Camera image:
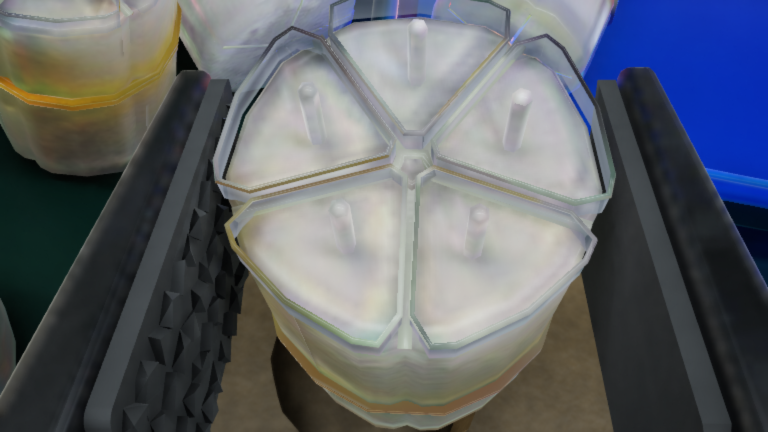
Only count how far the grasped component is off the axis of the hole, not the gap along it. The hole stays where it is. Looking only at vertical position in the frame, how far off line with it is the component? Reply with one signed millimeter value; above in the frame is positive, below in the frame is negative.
+3.4 mm
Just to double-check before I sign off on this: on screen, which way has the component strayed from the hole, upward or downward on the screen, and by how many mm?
Upward, 3.4 mm
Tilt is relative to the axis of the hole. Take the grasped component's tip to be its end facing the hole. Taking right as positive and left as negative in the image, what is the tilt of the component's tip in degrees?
14°
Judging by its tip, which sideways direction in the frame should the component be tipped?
Left
